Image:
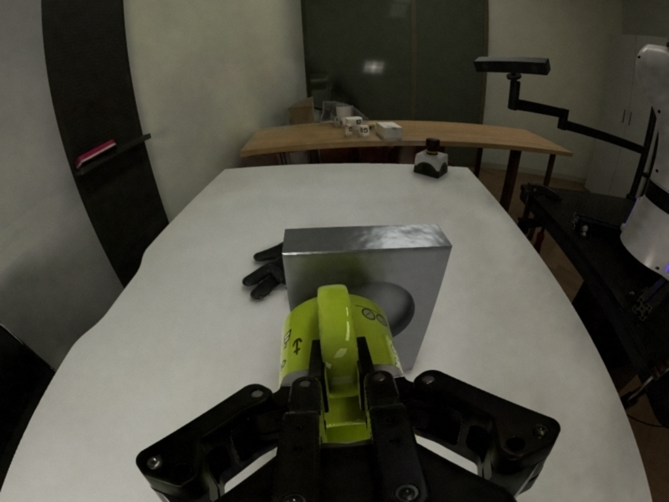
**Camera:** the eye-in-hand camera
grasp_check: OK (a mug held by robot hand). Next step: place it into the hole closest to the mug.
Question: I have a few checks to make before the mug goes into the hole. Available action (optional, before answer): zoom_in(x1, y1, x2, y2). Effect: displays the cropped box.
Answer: zoom_in(200, 140, 510, 450)
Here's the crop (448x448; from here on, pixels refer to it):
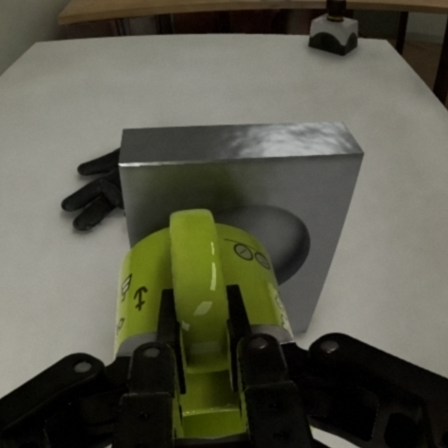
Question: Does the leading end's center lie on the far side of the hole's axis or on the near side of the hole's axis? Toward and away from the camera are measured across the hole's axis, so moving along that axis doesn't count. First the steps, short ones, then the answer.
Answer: Leading end at [195, 277], hole at [241, 257]
Gap along the axis ≈ 18.8 mm
Pushed straight in, it lands at [193, 252]
Its miss has a component of 11.9 px to the near side
Scale that way ≈ 1.12 px/mm
Offset = 11.9 / 1.12 = 10.6 mm
Answer: Near side
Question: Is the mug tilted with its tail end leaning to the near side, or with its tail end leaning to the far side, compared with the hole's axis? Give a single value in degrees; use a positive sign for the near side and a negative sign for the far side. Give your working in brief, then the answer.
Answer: Leading end at [195, 277]
50 mm back along its center line: [204, 356]
If it were straight, that would be at [203, 357]
The difference has a component of 1.2 px to the near side
At about 0.96 px/mm, that's 1.2 / 0.96 = 1.2 mm
Its tail end leans asin(1.2 / 50) = 1° that way, so its leading end points to the far side
Answer: +1
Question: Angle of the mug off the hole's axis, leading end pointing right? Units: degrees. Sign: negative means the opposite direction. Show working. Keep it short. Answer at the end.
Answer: Leading end at [195, 277]
50 mm back along its center line: [204, 356]
If it were straight, that would be at [203, 357]
The difference has a component of 1.0 px right
At about 2.12 px/mm, that's 1.0 / 2.12 = 0.5 mm
Its tail end leans asin(0.5 / 50) = 1° that way, so its leading end points left
Answer: -1
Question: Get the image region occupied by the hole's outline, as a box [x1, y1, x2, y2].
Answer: [170, 203, 310, 298]
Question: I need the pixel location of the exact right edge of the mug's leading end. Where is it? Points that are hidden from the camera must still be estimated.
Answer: [271, 265]
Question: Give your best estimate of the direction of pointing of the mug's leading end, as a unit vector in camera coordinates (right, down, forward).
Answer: [-0.08, -0.56, 0.83]
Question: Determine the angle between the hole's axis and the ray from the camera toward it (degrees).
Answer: 50°
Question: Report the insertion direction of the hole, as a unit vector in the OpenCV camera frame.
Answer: [-0.07, -0.58, 0.81]
